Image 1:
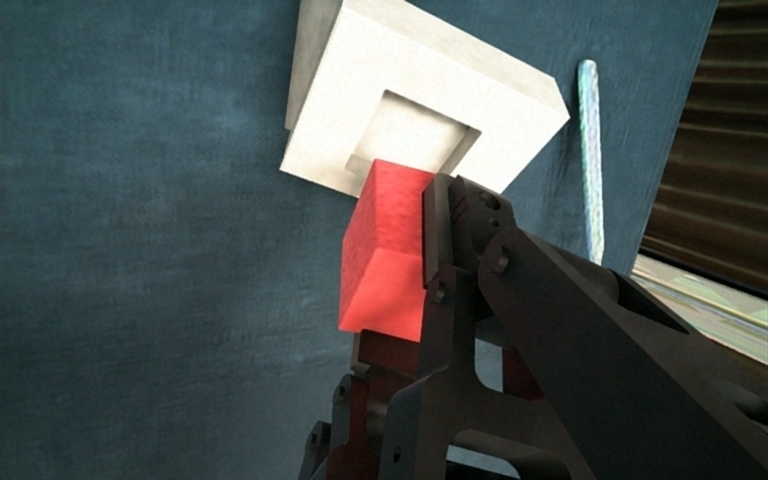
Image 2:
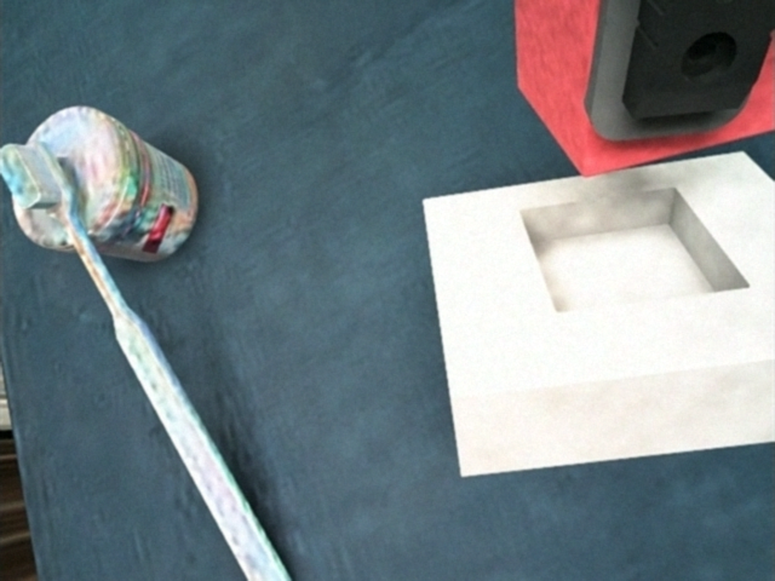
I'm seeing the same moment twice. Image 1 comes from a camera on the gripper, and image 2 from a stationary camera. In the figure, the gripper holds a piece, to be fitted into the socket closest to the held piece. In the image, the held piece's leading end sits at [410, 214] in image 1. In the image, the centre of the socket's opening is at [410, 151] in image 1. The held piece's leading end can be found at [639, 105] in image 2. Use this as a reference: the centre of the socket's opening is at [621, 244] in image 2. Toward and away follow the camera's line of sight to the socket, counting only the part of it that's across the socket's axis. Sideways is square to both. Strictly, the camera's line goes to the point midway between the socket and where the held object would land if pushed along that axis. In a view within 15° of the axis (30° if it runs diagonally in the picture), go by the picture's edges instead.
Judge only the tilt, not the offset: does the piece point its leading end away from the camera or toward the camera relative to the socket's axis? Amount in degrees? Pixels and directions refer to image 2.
4.4° away

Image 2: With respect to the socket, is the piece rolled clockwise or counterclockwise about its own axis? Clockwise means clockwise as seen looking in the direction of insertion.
Counterclockwise

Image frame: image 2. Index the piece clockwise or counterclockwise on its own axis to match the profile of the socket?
Clockwise
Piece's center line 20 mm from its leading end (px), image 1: [415, 262]
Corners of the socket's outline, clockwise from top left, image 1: [385, 88], [483, 131], [429, 201], [343, 169]
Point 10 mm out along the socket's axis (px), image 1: [410, 169]
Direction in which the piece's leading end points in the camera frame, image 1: [-0.03, -0.72, 0.69]
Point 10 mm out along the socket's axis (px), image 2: [625, 205]
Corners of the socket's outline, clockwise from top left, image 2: [518, 209], [675, 186], [751, 287], [555, 313]
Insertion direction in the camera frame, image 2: [0.15, 0.75, 0.65]
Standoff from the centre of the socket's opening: 32.4 mm
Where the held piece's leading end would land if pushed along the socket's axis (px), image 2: [621, 244]
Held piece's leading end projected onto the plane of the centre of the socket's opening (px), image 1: [410, 150]

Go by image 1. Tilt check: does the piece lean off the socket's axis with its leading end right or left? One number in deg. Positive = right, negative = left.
-3.6
